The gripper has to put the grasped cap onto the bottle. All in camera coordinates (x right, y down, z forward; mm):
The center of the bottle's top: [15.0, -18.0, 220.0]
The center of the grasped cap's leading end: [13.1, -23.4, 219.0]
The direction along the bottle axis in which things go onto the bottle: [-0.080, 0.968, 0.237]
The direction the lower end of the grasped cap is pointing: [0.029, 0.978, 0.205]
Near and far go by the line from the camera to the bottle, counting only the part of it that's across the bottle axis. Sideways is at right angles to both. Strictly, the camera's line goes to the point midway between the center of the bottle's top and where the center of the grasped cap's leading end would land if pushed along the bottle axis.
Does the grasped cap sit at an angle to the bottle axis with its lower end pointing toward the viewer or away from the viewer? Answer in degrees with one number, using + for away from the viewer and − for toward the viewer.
-1
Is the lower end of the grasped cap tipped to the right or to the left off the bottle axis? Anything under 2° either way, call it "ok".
right
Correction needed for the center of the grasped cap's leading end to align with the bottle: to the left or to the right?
right
